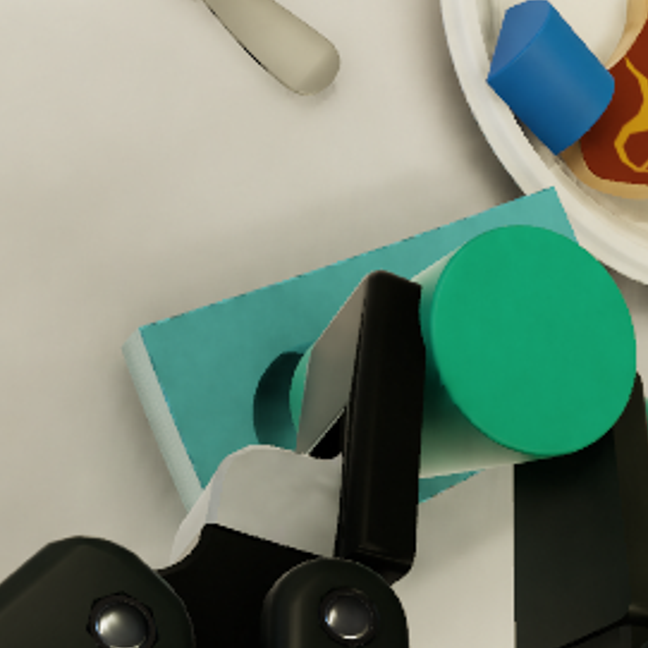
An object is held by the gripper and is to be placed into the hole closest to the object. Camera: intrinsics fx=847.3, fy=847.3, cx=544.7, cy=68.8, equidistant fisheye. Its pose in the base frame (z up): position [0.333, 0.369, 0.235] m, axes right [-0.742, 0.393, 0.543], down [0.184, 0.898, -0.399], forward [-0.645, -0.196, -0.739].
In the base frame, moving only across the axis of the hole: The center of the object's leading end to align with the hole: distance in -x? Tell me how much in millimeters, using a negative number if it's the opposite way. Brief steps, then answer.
Move down in the image ≈ 1.1 mm, along [0.25, 0.97, 0.00]
Move away from the camera ≈ -3.0 mm, along [-0.97, 0.25, 0.00]
x: 1.1 × 0.25 + -3.0 × -0.97 = 3.2 mm
=> -3.2
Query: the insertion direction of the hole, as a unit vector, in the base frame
[0.00, 0.00, -1.00]
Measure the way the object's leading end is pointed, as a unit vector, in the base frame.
[0.01, 0.07, -1.00]
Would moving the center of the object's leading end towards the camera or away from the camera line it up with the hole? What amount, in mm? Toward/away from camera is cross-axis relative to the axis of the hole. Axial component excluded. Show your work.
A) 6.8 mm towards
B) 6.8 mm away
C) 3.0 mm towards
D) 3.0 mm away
Leading end at [367, 404], hole at [328, 416]
Gap along the axis ≈ 12.9 mm
Pushed straight in, it lands at [342, 408]
Its miss has a component of 14.9 px away from the camera
Scale that way ≈ 4.99 px/mm
Offset = 14.9 / 4.99 = 3.0 mm
=> C
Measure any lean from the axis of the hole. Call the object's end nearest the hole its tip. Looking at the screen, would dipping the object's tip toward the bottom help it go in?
No
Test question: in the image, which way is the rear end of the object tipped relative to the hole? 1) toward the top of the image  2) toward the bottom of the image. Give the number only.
1
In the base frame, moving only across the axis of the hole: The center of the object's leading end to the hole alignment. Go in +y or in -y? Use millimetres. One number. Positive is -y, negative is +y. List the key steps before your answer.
Move down in the image ≈ 1.1 mm, along [0.25, 0.97, 0.00]
Move away from the camera ≈ -3.0 mm, along [-0.97, 0.25, 0.00]
y: 1.1 × 0.97 + -3.0 × 0.25 = 0.3 mm
=> -0.3
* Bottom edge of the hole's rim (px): [342, 491]
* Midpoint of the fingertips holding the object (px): [479, 361]
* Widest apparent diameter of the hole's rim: 155 px
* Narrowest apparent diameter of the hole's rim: 144 px
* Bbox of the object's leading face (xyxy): [289, 327, 440, 484]
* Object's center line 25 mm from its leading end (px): [425, 383]
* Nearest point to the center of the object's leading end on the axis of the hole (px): [352, 413]
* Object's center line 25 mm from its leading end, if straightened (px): [428, 394]
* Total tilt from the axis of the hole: 4 degrees
